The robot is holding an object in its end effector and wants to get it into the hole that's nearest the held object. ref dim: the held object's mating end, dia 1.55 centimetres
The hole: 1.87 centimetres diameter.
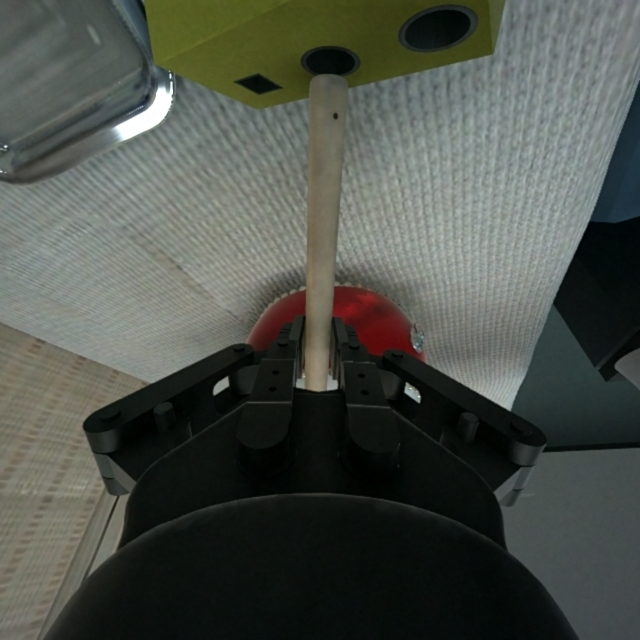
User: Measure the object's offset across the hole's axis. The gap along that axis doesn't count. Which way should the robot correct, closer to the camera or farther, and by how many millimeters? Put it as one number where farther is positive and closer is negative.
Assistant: -4 mm
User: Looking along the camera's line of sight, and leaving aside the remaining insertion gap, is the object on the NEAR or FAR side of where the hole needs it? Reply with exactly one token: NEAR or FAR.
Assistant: FAR
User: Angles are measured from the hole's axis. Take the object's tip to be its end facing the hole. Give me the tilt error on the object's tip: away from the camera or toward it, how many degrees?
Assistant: Toward the camera, 6°
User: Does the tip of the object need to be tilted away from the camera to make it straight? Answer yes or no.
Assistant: yes
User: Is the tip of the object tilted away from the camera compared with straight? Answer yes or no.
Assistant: no
